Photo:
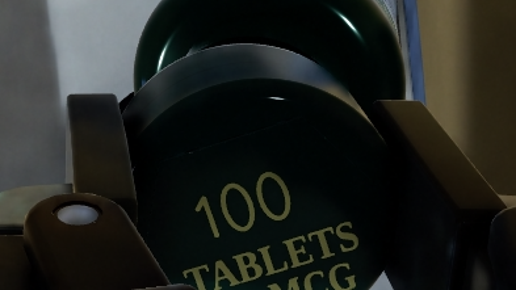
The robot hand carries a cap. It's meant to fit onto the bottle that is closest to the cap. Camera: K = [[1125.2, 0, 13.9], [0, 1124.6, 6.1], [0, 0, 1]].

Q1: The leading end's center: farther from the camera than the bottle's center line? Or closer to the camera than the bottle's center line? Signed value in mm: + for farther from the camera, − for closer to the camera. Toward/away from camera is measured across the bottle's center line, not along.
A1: 0
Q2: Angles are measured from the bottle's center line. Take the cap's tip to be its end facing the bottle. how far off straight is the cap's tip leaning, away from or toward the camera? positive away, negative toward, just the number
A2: -2°
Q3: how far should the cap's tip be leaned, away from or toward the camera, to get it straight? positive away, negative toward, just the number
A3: +2°
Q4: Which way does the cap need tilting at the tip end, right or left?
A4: Right
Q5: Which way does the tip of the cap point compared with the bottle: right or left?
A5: Left
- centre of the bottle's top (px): (251, 125)
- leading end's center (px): (238, 165)
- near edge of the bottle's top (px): (279, 39)
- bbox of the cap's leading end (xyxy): [107, 42, 371, 280]
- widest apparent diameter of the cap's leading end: 264 px
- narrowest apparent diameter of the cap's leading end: 237 px
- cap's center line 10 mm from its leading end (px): (248, 195)
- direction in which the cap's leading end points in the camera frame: [0.04, -0.29, 0.96]
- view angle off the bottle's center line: 18 deg
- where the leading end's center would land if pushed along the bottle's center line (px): (250, 126)
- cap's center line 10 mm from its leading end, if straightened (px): (231, 188)
